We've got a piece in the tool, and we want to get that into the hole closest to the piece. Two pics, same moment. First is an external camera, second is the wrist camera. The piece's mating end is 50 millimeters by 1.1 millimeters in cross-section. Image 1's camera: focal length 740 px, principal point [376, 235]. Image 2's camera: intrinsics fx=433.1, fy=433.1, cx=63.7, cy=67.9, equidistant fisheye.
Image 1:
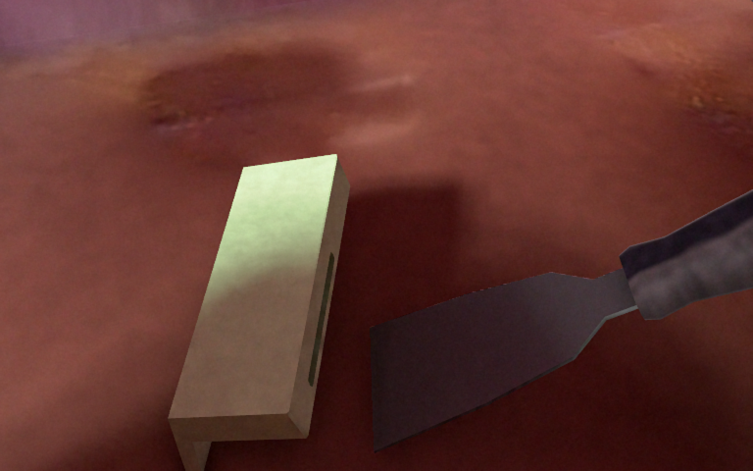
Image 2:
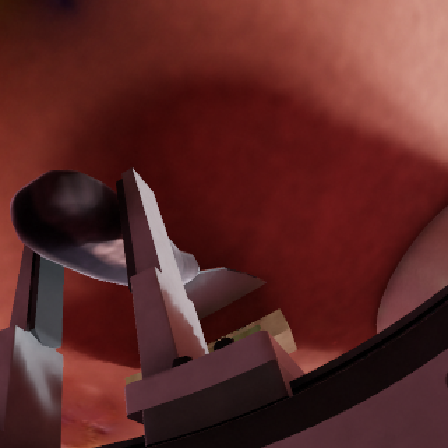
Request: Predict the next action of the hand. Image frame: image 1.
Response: Tilt the piece's rear end 16.2° down in the image and 9.0° away from the camera, pivoting on its leading end. Move the piece 24.8 mm up in the image and 6.9 mm toward the camera. Then push it straight in.

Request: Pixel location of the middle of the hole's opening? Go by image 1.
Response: [322, 315]

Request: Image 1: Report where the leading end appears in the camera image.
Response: [372, 385]

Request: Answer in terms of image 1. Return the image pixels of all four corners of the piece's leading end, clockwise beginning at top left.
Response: [369, 327], [371, 328], [375, 452], [373, 451]

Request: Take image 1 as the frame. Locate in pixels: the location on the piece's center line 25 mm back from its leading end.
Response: [436, 361]

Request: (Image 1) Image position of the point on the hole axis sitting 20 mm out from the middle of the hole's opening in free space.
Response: [378, 310]

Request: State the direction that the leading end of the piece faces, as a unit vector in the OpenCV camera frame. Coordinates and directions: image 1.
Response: [-0.85, 0.39, 0.36]

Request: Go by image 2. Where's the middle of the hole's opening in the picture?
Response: [222, 345]

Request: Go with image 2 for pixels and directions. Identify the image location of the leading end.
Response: [231, 301]

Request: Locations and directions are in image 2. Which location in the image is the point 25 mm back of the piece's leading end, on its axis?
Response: [220, 296]

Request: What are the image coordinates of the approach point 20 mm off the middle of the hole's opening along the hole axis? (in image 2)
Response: [213, 334]

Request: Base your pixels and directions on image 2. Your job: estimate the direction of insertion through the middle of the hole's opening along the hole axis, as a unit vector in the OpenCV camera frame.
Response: [0.50, 0.79, 0.36]

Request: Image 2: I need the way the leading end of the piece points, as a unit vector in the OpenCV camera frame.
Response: [0.59, 0.57, 0.58]

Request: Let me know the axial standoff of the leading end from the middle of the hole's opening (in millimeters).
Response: 14.1

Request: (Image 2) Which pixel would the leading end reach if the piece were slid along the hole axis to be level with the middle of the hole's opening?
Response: [237, 310]

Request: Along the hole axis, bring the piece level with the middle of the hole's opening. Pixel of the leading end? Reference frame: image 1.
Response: [333, 387]

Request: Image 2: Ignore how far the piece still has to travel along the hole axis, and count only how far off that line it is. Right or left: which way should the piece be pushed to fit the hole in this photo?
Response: It should be pushed to the left.

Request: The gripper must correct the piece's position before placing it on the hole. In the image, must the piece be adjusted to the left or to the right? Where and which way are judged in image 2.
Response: To the left
